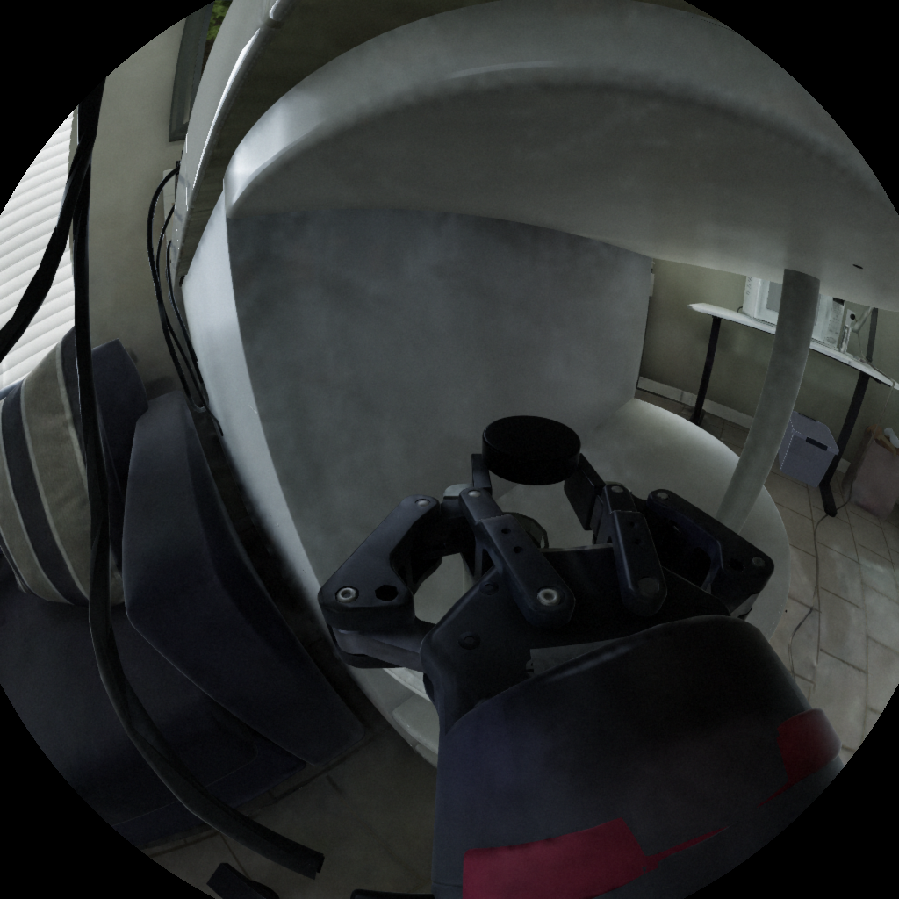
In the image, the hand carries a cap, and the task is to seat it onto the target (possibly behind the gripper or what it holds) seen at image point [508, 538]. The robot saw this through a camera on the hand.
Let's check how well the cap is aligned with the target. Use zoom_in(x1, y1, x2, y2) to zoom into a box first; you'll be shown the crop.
zoom_in(400, 350, 650, 600)
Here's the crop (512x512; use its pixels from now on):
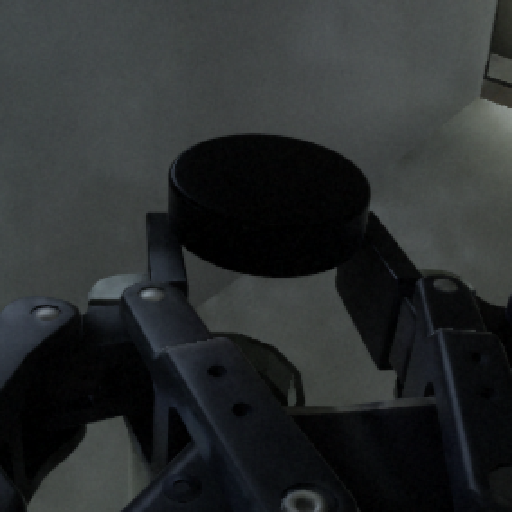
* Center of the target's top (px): (221, 386)
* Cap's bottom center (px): (266, 221)
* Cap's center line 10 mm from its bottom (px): (270, 182)
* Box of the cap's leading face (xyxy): [167, 175, 363, 278]
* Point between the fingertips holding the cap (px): (257, 248)
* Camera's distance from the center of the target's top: 16.7 cm
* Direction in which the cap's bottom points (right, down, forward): [0.02, 0.87, 0.49]
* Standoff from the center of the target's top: 31.9 mm
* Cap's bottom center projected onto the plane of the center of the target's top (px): (253, 328)
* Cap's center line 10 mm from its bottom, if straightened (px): (270, 182)
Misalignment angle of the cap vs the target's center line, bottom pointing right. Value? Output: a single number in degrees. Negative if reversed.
0
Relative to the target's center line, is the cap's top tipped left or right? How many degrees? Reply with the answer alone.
0°
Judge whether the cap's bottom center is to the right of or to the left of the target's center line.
Right
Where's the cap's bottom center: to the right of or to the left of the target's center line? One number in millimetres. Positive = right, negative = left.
6.0
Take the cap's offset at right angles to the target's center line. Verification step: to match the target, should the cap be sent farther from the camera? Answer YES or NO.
NO
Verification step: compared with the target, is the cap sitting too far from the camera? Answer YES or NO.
YES
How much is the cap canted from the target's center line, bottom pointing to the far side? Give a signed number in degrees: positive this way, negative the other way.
-1
